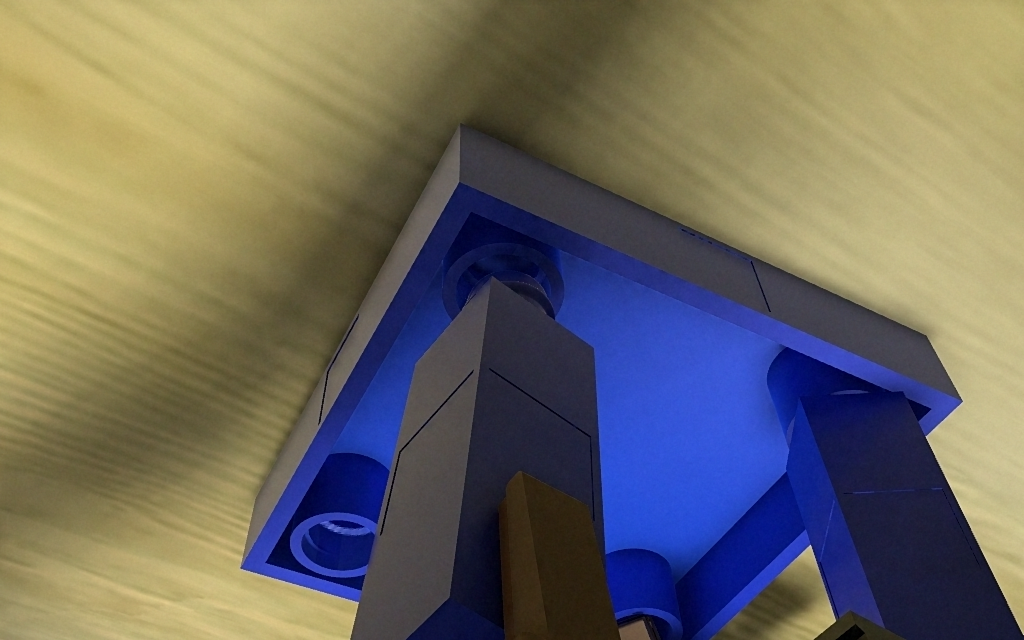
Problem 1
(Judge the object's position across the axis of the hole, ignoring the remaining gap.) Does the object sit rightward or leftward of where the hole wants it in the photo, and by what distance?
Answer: Rightward, 1.1 mm
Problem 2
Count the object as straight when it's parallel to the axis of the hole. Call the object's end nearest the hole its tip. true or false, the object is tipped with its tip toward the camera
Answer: false
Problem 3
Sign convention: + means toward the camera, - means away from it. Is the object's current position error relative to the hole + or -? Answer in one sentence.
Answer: The error is +.
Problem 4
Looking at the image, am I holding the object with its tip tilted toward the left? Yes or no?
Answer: No
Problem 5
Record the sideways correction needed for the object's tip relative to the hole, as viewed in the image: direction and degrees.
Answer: Left, 3.9°
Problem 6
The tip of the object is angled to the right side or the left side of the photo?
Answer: It is angled to the right side.
